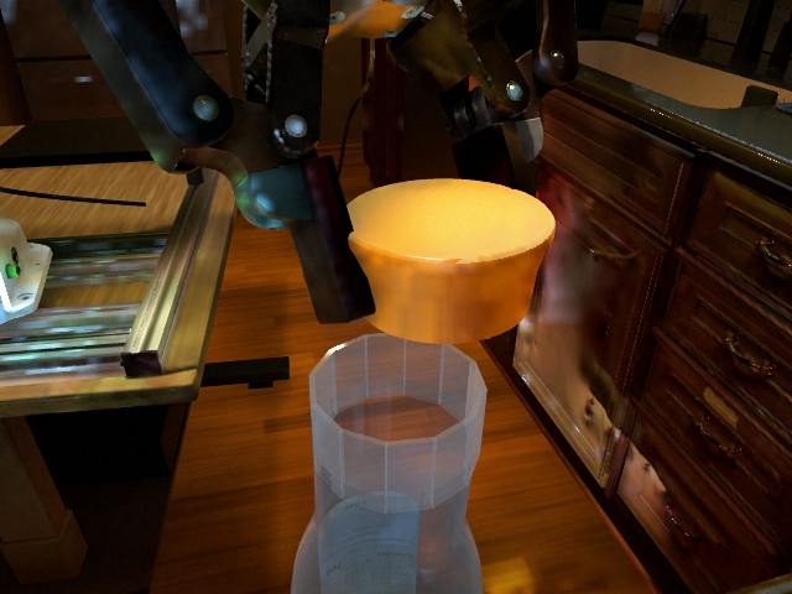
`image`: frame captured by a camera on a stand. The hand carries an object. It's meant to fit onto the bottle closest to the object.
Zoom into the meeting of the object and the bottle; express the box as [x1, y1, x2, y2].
[160, 90, 590, 520]
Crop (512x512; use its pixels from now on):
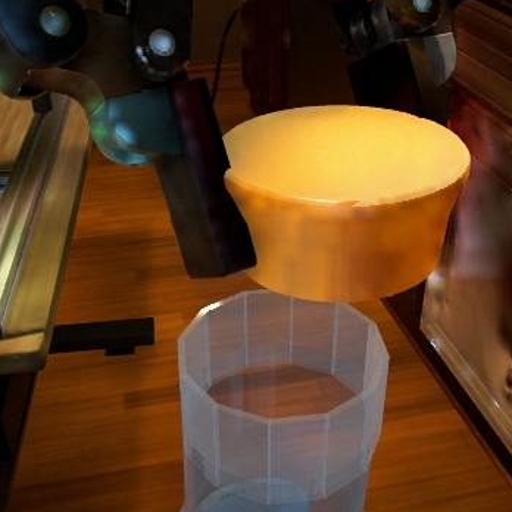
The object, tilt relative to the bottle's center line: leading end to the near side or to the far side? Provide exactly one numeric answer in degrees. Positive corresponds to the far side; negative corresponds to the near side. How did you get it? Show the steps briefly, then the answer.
Leading end at (336,246)
20 mm back along its center line: (337,162)
If it were straight, that would be at (340,163)
The difference has a component of 1.4 px to the far side
At about 2.06 px/mm, that's 1.4 / 2.06 = 0.7 mm
Its upper end leans asin(0.7 / 20) = 2° that way, so its leading end points to the near side
Final answer: -2
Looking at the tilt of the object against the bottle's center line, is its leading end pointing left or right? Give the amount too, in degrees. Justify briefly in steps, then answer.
Leading end at (336,246)
20 mm back along its center line: (337,162)
If it were straight, that would be at (340,163)
The difference has a component of 3.5 px left
At about 4.85 px/mm, that's 3.5 / 4.85 = 0.7 mm
Its upper end leans asin(0.7 / 20) = 2° that way, so its leading end points right
Final answer: 2° right
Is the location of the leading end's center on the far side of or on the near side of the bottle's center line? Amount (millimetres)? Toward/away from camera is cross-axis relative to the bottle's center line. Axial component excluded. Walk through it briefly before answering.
Leading end at (336,246), bottle at (281,346)
Gap along the axis ≈ 6.3 mm
Pushed straight on, it lands at (334,270)
Its miss has a component of 77.9 px to the far side
Scale that way ≈ 2.82 px/mm
Offset = 77.9 / 2.82 = 27.6 mm
Final answer: 27.6 mm to the far side
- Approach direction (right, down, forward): [-0.01, 0.85, 0.52]
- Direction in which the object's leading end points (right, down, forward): [0.02, 0.87, 0.49]
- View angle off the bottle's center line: 51°
